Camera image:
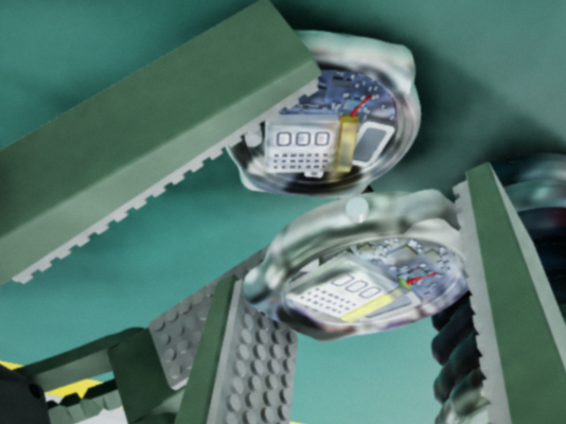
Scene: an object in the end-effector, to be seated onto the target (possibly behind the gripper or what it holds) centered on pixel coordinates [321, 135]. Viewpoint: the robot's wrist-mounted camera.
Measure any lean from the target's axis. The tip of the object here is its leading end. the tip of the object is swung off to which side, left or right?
left

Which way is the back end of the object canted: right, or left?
It's canted right.

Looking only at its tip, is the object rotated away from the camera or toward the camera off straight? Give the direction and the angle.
Toward the camera, 3.4°

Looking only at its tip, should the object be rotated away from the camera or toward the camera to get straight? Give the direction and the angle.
Away from the camera, 3.4°

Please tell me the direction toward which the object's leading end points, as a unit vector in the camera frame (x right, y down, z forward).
[-0.14, -0.84, 0.53]

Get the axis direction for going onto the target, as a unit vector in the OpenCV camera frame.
[-0.10, -0.81, 0.58]

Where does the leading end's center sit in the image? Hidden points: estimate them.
[366, 250]

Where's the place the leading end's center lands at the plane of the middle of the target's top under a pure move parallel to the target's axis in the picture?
[351, 151]

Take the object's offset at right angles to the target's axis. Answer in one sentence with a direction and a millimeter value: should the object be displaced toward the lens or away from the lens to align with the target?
It should be displaced 7 mm toward the lens.

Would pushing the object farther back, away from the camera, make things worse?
Yes

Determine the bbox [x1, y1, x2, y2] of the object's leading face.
[264, 188, 467, 300]

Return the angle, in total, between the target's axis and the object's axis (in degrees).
4.0 degrees
